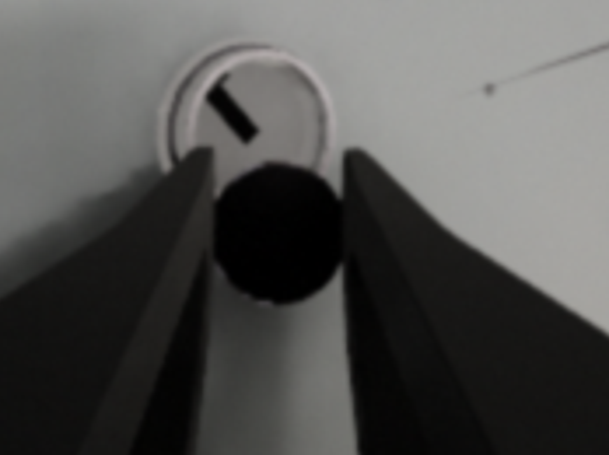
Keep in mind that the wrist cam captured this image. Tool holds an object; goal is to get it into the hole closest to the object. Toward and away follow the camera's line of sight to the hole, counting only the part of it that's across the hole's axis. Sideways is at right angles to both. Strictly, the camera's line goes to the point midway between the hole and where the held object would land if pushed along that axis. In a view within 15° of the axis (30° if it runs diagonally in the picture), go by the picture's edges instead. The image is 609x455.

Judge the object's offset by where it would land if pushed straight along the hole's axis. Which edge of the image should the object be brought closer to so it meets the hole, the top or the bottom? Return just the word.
top

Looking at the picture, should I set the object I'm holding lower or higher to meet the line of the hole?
higher

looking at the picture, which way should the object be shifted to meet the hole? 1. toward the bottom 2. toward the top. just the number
2

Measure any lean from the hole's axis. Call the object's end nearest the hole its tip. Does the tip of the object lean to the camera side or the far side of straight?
It leans to the far side, by 24.8°.

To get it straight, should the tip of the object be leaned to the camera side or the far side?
Lean it 24.8° to the camera side.

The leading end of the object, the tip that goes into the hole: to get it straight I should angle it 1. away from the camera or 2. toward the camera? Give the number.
2
